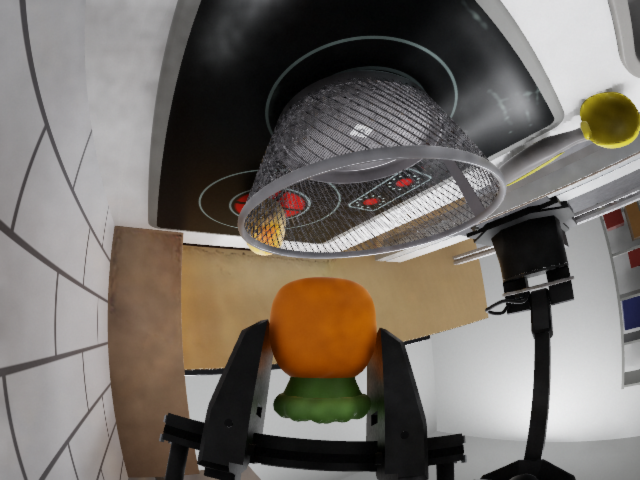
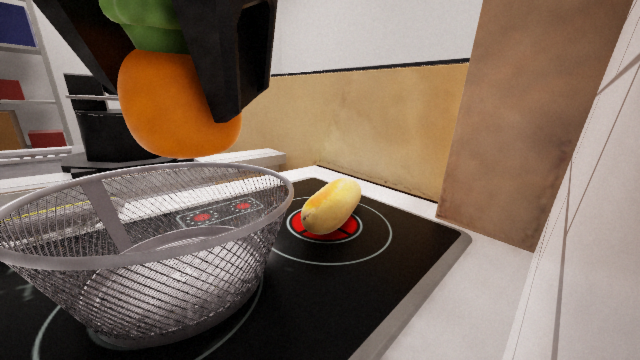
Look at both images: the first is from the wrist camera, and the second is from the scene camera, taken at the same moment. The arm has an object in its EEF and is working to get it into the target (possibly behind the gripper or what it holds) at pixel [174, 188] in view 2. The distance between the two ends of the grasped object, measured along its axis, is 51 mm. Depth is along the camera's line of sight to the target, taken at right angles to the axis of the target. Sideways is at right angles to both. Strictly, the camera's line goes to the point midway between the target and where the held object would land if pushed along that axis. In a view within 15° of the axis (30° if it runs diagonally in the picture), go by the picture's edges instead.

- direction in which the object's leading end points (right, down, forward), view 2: [-0.09, 0.87, 0.48]
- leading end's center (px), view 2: [194, 145]
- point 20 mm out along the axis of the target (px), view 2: [168, 151]
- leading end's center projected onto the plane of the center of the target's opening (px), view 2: [201, 204]
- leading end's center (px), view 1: [323, 287]
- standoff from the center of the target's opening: 27 mm

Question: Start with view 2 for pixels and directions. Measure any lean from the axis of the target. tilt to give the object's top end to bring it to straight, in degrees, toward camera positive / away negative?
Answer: -10°
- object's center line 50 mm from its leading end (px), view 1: [322, 417]
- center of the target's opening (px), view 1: [374, 227]
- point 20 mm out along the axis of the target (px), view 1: [380, 269]
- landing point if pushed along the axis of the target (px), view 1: [317, 222]
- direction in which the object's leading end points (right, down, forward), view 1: [0.01, -0.90, 0.44]

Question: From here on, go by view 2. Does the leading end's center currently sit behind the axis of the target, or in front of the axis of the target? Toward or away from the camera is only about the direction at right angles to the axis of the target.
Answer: in front

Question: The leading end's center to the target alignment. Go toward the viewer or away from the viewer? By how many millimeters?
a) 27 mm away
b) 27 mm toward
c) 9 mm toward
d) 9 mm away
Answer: a

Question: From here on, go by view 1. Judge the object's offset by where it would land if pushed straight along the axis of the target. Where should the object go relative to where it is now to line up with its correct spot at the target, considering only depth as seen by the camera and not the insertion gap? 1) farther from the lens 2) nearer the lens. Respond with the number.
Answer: 1

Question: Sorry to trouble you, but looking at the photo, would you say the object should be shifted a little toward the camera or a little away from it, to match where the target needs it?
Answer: away
